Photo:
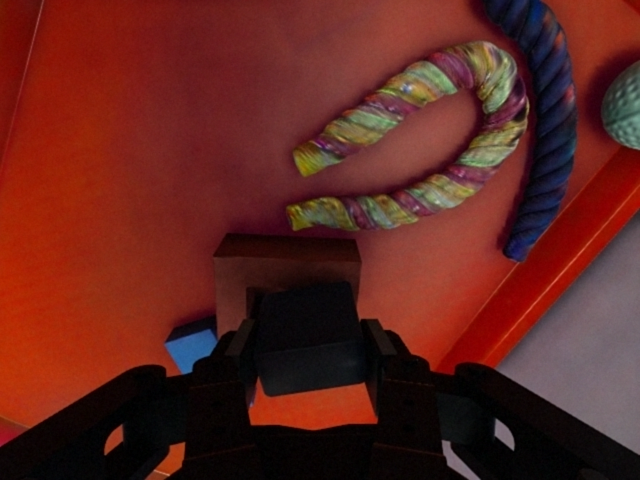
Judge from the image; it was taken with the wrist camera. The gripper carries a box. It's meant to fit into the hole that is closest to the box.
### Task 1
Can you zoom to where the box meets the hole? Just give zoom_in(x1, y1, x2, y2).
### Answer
zoom_in(210, 150, 460, 400)
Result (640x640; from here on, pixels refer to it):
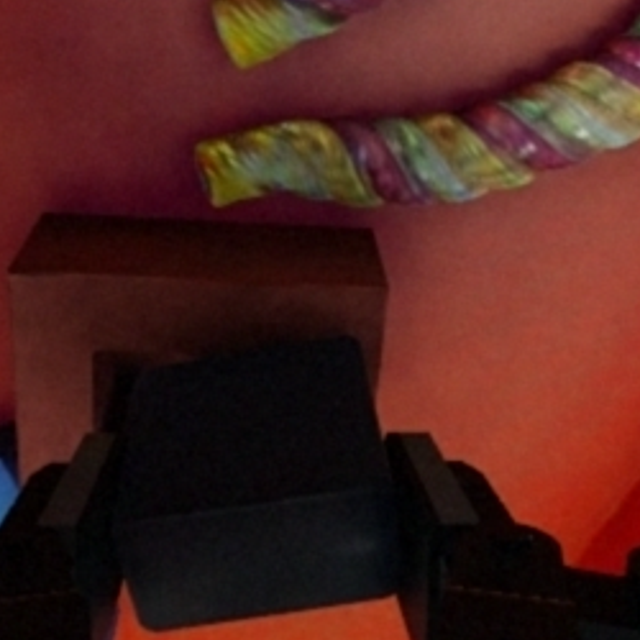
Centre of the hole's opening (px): (204, 409)
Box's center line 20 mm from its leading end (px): (258, 465)
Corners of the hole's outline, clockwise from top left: (91, 349), (320, 359), (311, 464), (93, 455)
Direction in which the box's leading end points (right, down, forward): [-0.03, -0.39, 0.92]
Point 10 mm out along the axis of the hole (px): (201, 439)
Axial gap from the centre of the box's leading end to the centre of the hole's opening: 2.5 mm
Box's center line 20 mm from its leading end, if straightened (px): (256, 464)
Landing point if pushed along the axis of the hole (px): (257, 392)
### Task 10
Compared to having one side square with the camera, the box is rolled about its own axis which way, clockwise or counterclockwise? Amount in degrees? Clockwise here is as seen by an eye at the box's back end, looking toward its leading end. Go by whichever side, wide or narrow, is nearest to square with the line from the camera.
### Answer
10.2° counterclockwise
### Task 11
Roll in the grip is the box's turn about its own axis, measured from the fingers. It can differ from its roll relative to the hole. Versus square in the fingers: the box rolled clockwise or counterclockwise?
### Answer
Counterclockwise
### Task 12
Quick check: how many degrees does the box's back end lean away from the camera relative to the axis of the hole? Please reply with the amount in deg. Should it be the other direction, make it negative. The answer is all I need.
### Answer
0.8
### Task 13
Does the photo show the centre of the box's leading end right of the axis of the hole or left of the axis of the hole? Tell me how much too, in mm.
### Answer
10.0 mm right
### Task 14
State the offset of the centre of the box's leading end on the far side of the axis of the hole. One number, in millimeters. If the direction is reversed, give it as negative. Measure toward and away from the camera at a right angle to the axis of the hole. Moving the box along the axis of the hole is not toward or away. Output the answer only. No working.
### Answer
-4.5
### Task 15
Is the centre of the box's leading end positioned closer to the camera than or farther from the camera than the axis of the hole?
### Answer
Closer
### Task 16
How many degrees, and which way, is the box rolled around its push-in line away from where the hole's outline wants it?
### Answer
13.5° counterclockwise.
